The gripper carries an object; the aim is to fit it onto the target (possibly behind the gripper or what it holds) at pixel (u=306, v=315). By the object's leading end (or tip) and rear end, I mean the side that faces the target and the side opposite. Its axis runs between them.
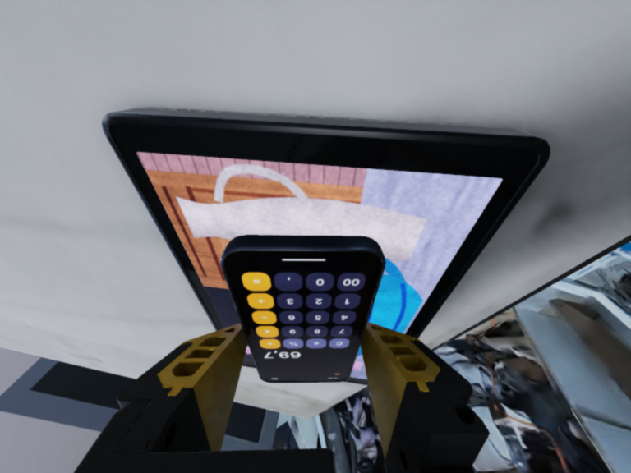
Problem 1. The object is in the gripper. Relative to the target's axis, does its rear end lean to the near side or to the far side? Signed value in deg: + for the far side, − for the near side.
-3
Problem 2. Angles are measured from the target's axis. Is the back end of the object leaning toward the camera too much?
Yes
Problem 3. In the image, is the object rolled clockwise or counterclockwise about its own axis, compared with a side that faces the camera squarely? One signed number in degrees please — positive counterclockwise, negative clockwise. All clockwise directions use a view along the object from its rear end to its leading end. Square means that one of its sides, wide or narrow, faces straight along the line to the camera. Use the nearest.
1
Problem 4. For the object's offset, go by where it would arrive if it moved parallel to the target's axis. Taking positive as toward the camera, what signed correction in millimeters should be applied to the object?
-9.5 mm
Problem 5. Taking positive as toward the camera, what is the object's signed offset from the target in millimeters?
+9.5 mm
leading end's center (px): (305, 323)
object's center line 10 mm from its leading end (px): (304, 337)
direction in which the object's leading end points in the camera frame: [-0.02, -0.60, 0.80]
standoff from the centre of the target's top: 10.9 mm
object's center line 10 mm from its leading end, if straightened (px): (302, 337)
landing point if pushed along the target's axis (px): (307, 308)
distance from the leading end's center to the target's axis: 9.5 mm
